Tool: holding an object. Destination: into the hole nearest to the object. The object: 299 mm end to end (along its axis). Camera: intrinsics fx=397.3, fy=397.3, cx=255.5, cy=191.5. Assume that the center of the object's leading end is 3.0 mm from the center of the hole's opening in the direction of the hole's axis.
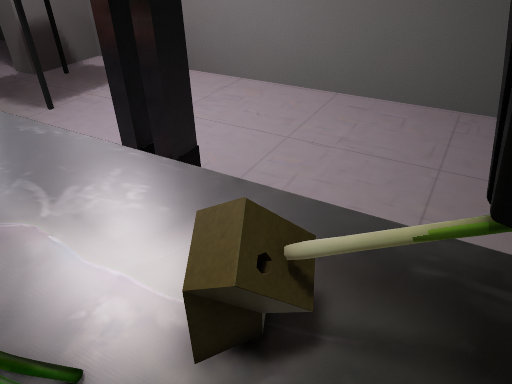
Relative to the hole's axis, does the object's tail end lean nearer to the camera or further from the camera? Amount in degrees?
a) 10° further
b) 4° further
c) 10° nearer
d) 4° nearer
a
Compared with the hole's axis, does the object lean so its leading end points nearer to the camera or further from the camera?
nearer
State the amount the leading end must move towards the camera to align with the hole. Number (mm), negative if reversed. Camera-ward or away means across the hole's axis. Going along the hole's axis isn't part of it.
8.7
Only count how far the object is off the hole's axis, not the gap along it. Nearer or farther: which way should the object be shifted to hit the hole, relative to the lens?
Nearer
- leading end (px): (284, 252)
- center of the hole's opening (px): (264, 263)
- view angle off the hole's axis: 49°
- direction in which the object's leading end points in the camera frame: [-0.84, 0.20, 0.51]
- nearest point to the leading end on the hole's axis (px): (271, 263)
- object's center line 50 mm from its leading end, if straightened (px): (419, 232)
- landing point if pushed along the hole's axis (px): (278, 253)
